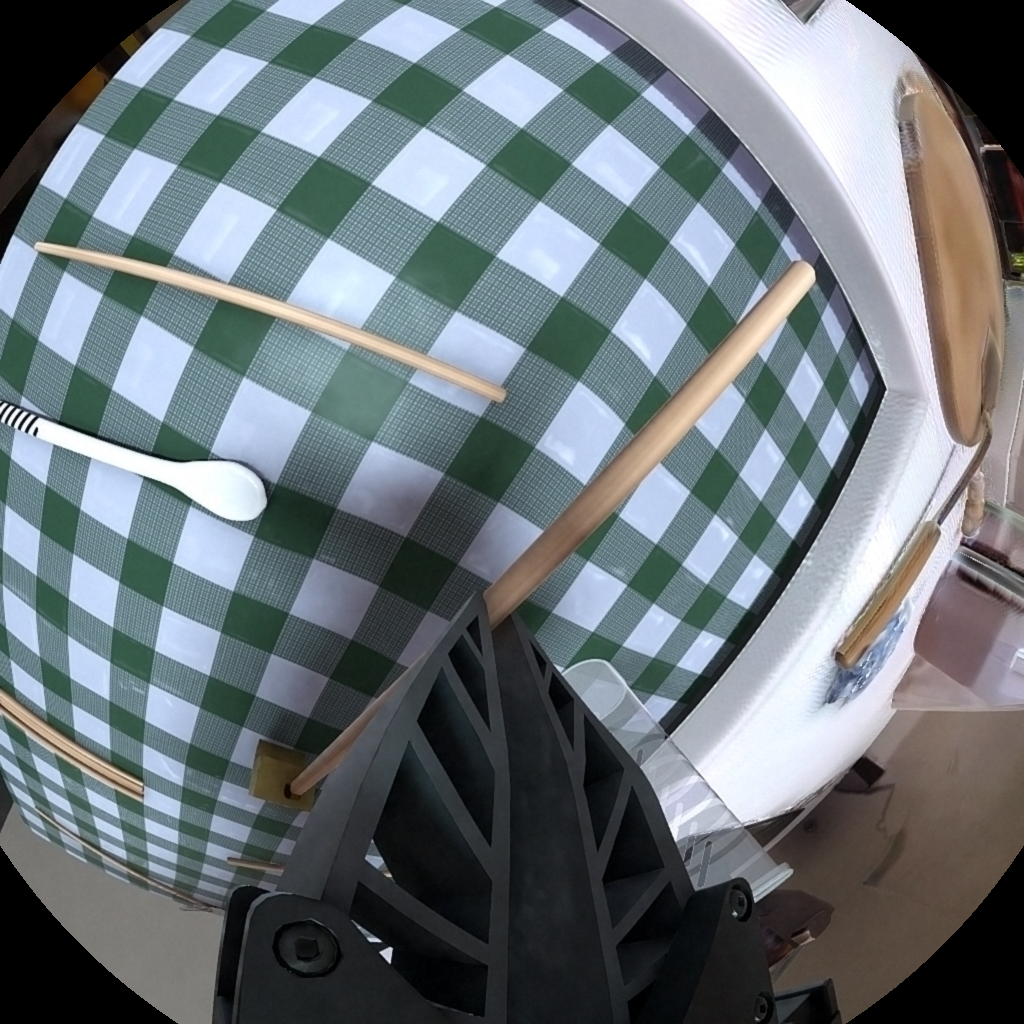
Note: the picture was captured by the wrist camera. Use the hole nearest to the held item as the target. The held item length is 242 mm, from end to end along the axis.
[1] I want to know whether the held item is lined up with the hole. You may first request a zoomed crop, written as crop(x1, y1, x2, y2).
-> crop(250, 750, 350, 850)
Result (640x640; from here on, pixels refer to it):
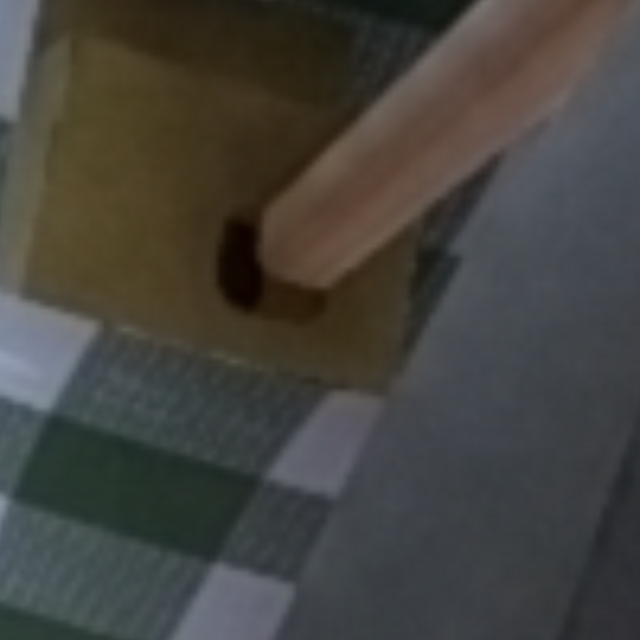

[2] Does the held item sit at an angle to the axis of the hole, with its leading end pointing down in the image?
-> Yes

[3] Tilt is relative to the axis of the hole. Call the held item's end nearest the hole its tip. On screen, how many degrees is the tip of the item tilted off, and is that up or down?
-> 11°, down

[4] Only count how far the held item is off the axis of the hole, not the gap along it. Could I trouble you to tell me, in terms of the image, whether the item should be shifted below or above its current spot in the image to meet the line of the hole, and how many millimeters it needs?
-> Below, 1.5 mm
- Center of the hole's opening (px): [275, 263]
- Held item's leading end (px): [296, 248]
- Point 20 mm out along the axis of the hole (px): [321, 264]
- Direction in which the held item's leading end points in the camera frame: [-0.59, 0.68, 0.43]
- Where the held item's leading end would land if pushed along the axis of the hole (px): [289, 248]
